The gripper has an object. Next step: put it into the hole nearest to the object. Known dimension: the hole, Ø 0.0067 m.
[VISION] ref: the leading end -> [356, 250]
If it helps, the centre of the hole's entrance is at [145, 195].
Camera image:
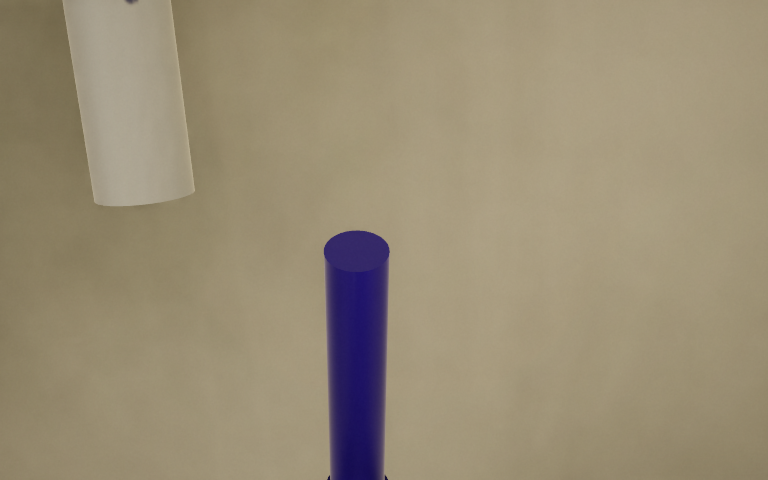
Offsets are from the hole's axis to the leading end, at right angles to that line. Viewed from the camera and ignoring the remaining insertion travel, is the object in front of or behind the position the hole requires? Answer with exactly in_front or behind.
behind
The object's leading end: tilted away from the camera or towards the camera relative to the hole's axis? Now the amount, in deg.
24 degrees towards
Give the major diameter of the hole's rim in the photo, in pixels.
84
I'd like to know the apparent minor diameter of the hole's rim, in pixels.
14
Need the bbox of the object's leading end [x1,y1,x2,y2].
[323, 230, 389, 272]
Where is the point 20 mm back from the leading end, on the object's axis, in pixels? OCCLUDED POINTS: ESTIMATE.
[357, 396]
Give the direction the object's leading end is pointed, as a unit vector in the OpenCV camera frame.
[0.02, -0.78, -0.62]
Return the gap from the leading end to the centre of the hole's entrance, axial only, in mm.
7.0
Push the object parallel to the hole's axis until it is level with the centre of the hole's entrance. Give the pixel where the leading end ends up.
[350, 174]
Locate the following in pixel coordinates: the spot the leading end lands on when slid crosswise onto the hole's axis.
[156, 274]
